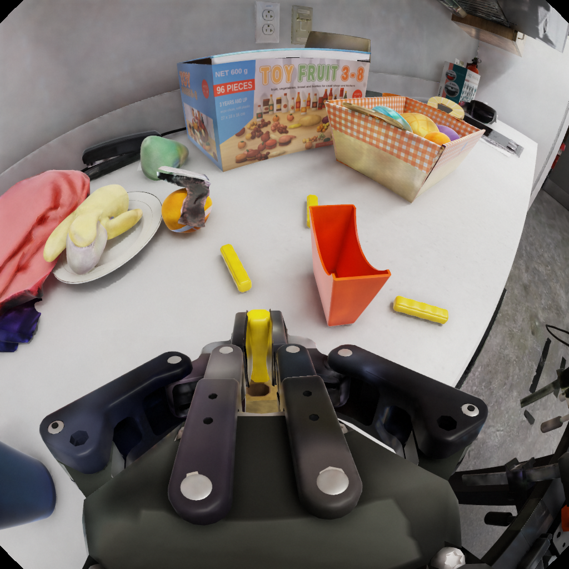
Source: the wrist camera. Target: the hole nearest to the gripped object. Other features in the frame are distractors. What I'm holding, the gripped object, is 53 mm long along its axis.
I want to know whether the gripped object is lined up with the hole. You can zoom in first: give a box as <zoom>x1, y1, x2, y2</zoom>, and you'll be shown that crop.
<zoom>190, 290, 310, 410</zoom>
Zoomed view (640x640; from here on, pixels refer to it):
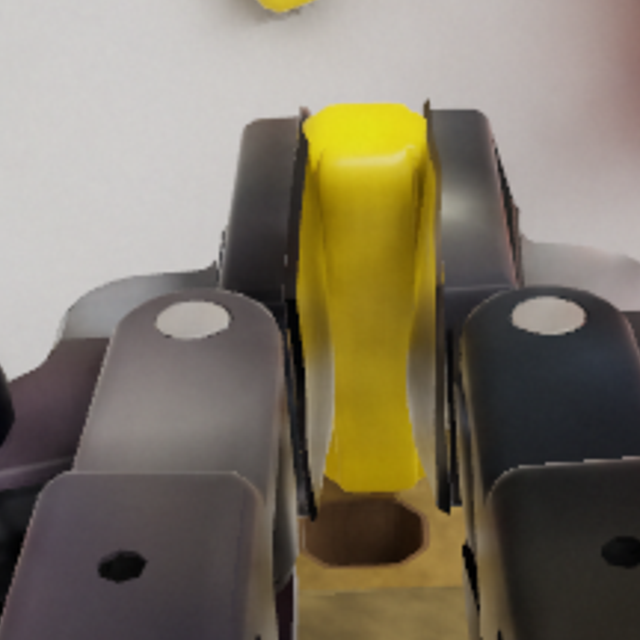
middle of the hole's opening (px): (362, 533)
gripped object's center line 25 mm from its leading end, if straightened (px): (374, 282)
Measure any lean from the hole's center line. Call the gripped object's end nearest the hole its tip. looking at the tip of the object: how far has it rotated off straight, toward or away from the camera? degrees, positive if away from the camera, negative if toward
+18°
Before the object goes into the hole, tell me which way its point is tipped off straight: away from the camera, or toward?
Away
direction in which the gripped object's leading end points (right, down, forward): [-0.04, 0.83, 0.56]
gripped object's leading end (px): (377, 464)
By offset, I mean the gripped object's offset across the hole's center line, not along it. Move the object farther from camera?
No
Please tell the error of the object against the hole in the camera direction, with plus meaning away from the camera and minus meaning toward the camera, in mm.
+9 mm
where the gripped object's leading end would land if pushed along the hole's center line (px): (378, 485)
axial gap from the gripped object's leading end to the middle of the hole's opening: 3 mm
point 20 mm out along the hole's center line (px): (358, 389)
